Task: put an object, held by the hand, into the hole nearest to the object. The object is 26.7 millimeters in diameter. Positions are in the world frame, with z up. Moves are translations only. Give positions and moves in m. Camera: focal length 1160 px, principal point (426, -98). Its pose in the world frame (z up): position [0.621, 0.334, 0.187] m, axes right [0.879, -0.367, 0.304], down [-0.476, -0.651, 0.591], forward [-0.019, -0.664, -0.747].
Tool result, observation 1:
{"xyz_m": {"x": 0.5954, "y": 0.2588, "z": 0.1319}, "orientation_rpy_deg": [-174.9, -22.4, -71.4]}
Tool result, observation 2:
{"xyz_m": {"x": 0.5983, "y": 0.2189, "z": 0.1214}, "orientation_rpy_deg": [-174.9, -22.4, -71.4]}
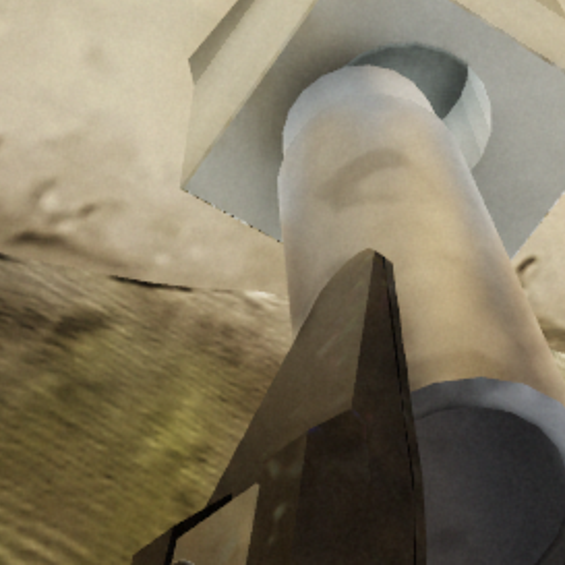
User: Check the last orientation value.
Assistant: [-174.9, -22.4, -71.4]

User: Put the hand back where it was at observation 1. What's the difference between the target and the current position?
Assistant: {"x": -0.0029, "y": 0.0399, "z": 0.0105}

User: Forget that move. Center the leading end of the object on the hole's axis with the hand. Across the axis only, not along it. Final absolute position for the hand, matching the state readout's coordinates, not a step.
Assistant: {"x": 0.6047, "y": 0.2160, "z": 0.1227}
